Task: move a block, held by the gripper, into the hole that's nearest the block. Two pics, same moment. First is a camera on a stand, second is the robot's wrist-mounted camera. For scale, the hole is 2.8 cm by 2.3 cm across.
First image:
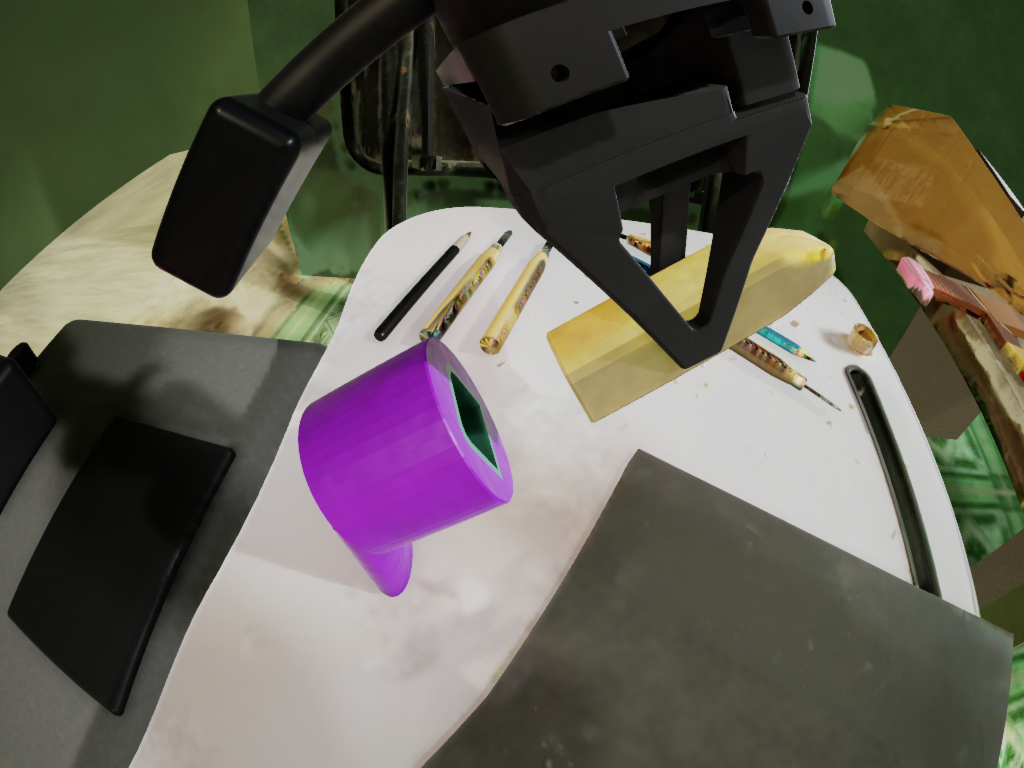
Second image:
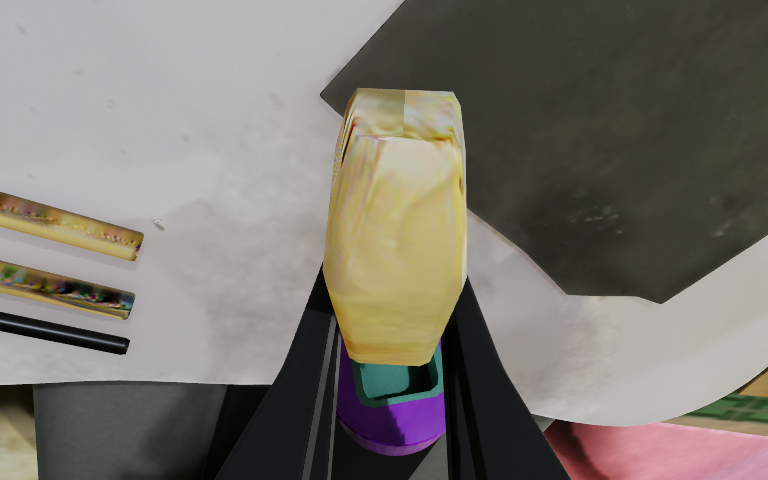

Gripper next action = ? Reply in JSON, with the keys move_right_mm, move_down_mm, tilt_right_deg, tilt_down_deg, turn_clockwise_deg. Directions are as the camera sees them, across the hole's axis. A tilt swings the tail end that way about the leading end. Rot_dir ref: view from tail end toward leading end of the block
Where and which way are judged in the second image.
{"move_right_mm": 3.1, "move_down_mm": 3.5, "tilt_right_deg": 0, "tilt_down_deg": -3, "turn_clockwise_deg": -13}

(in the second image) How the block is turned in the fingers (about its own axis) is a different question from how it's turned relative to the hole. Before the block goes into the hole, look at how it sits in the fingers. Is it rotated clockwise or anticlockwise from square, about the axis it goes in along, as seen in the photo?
It's rotated clockwise from square.

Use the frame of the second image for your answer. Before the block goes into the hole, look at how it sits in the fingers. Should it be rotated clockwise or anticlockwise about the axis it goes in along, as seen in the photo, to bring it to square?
It should be rotated anticlockwise.
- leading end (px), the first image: (566, 375)
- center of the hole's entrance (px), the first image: (472, 418)
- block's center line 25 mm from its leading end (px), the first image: (635, 337)
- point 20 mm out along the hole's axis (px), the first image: (530, 390)
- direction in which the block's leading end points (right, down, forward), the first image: [-0.87, 0.47, 0.15]
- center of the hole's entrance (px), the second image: (397, 364)
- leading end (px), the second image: (390, 330)
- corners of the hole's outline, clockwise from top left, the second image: (356, 340), (428, 328), (441, 388), (365, 402)
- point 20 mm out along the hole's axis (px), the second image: (399, 350)
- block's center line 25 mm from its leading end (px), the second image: (392, 308)
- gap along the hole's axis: 31.9 mm
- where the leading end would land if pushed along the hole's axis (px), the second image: (389, 354)
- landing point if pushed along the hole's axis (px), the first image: (476, 418)
